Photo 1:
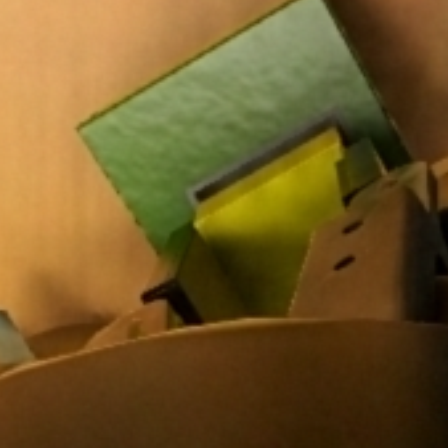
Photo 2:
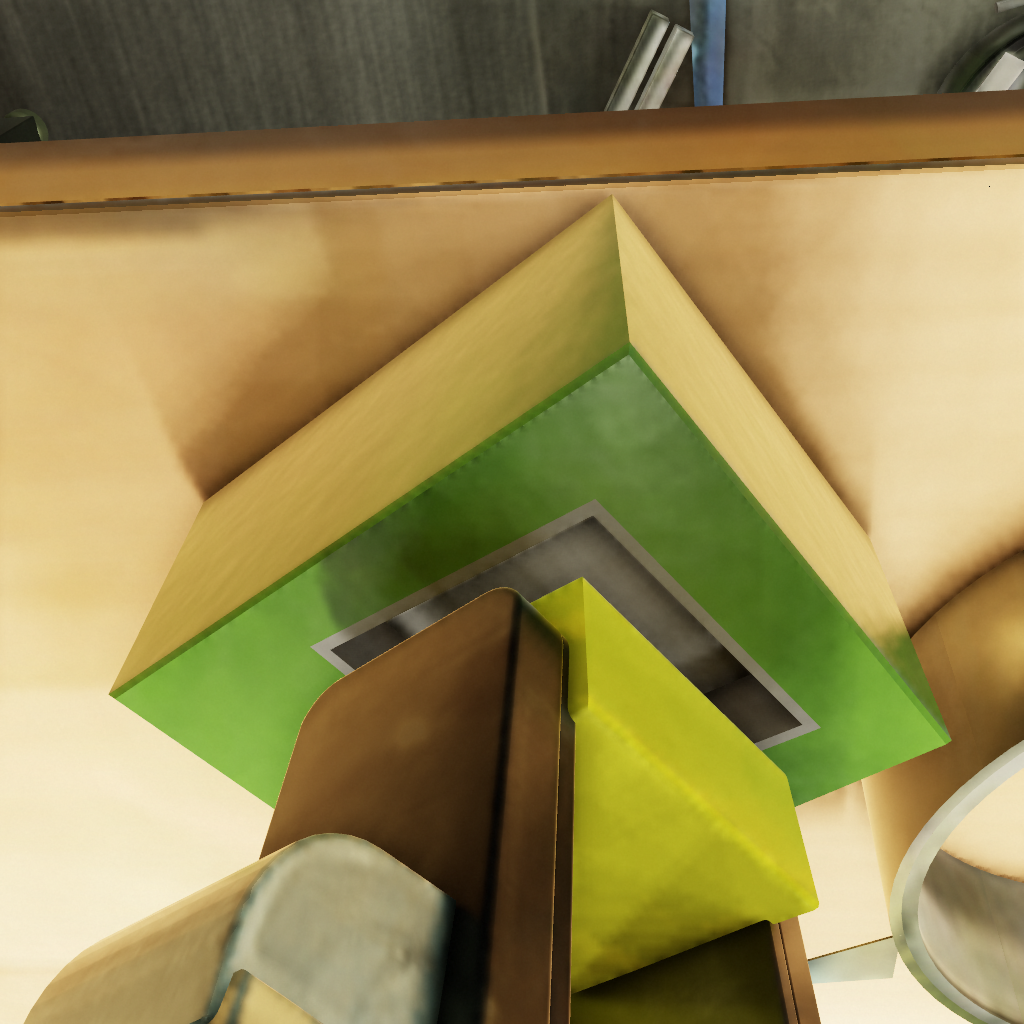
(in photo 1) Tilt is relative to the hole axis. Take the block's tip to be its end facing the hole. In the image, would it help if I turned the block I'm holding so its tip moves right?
Yes

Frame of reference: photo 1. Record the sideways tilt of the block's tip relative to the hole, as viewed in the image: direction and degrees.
Left, 2°

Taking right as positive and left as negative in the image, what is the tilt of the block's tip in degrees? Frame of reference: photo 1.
-2°

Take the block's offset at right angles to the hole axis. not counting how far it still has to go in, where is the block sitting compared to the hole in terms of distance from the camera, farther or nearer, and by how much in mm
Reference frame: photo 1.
nearer, 0.6 mm

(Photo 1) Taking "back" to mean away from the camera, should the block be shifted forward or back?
back

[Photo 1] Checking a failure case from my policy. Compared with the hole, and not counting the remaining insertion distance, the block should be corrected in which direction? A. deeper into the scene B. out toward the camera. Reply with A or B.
A
